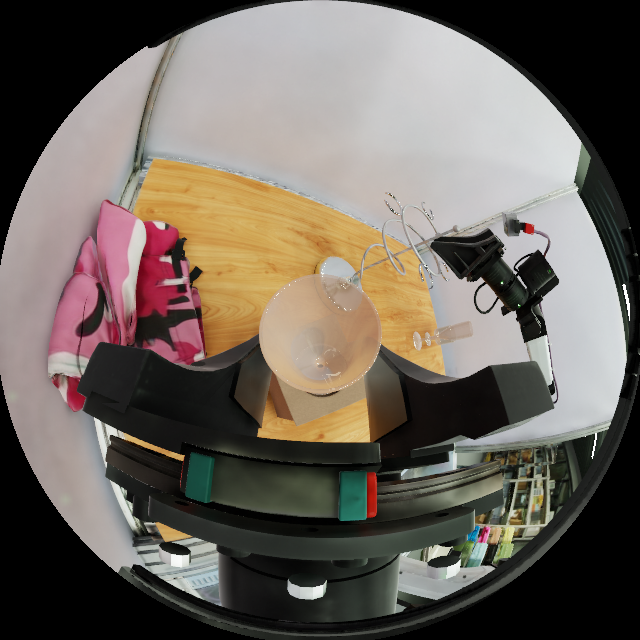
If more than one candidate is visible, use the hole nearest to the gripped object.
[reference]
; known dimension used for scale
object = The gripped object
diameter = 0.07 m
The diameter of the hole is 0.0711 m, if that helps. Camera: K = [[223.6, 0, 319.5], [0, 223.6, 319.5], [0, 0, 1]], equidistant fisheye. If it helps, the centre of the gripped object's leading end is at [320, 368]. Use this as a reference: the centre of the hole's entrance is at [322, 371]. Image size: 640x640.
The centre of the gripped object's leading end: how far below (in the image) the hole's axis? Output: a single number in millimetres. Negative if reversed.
-3.1

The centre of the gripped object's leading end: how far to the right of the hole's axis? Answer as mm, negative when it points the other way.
-2.2

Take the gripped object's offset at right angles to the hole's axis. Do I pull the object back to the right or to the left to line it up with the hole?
right

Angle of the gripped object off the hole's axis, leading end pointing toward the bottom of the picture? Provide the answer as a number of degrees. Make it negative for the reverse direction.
0

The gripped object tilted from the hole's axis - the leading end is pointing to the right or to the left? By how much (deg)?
0 deg

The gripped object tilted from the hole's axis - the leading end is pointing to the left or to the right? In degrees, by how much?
0 deg

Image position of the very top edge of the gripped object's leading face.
[320, 343]

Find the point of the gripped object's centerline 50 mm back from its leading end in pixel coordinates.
[320, 365]

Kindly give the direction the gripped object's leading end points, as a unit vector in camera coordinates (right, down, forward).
[0.00, 0.30, 0.96]

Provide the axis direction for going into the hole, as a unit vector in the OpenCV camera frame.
[0.00, 0.29, 0.96]

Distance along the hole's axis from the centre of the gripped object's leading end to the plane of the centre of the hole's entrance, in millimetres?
Can't tell exactly when looking along the axis: about 0 to 19 mm. A side view would settle it.

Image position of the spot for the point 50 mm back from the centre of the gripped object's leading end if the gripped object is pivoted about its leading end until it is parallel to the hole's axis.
[320, 365]

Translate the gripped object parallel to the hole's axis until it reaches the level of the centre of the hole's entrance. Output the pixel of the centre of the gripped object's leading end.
[320, 368]

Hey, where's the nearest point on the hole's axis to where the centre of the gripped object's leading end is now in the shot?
[322, 371]
